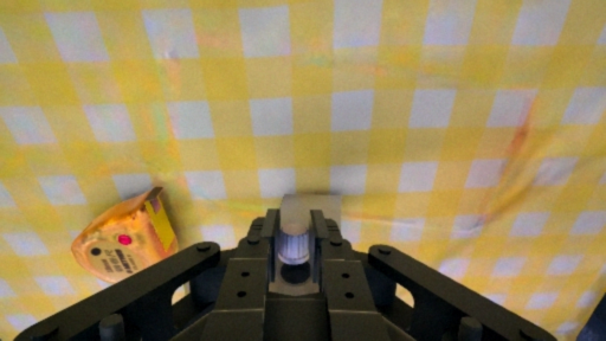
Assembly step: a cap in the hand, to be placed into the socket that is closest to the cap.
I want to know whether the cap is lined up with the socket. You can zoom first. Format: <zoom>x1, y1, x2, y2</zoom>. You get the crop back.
<zoom>240, 190, 360, 310</zoom>
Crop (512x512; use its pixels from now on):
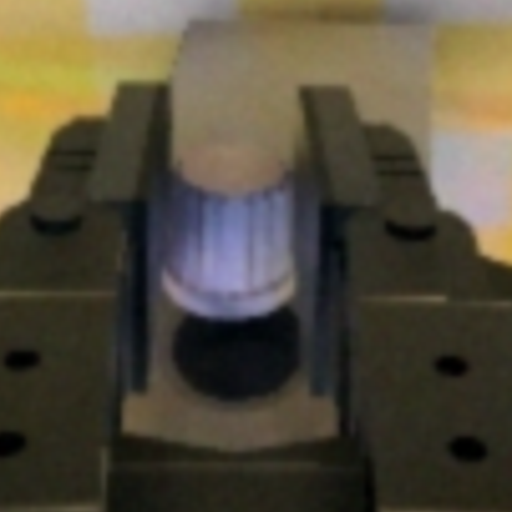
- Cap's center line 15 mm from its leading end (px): [232, 177]
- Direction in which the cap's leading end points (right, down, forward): [-0.03, 0.96, 0.28]
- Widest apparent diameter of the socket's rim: 136 px
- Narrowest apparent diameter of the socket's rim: 107 px
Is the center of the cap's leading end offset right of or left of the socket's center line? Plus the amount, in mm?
0 mm
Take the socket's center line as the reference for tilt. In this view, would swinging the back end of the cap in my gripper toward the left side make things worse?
No
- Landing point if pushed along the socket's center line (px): [234, 328]
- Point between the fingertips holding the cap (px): [232, 176]
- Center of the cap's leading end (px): [230, 279]
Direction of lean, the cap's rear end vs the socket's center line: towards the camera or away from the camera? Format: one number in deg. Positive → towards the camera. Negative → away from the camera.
-13
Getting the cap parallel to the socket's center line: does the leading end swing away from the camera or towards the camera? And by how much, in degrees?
Away, 13 degrees
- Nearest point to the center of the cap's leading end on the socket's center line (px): [234, 294]
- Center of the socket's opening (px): [239, 343]
